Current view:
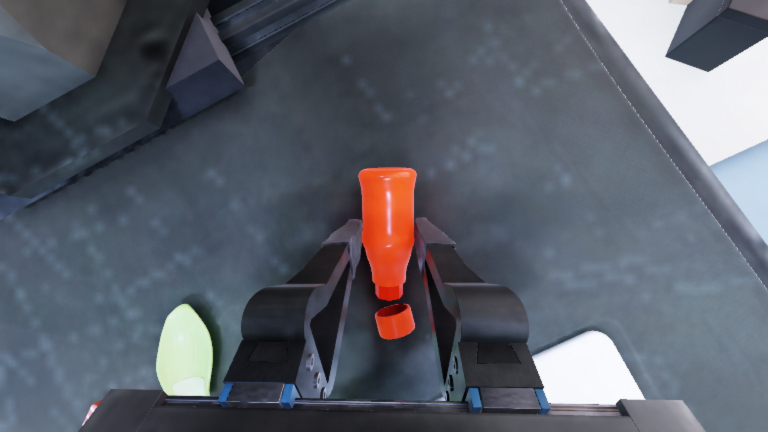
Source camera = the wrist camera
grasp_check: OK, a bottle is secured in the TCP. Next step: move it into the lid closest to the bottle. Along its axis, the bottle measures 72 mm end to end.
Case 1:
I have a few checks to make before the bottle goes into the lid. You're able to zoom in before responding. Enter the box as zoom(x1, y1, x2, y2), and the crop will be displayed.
zoom(290, 180, 440, 330)
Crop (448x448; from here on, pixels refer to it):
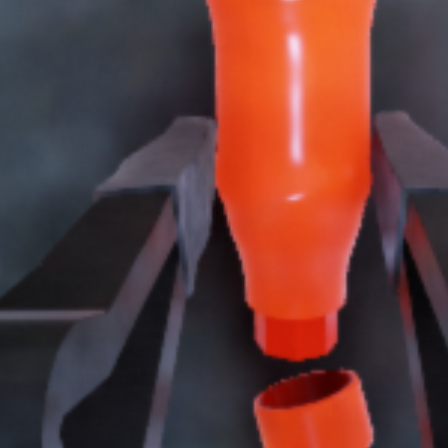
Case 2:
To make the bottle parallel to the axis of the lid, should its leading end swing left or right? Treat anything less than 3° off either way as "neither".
right
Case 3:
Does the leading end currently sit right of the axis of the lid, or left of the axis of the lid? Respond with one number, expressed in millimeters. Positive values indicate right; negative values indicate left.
0.7
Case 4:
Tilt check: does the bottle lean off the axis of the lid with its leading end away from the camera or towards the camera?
away
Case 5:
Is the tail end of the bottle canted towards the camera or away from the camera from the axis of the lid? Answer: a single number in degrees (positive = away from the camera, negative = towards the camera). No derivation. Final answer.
-15
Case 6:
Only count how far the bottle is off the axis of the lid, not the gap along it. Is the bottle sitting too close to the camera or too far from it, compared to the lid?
Too far
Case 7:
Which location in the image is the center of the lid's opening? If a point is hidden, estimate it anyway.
(305, 389)
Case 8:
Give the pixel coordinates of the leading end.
(296, 340)
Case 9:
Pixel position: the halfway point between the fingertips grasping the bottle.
(292, 138)
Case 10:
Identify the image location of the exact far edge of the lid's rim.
(302, 375)
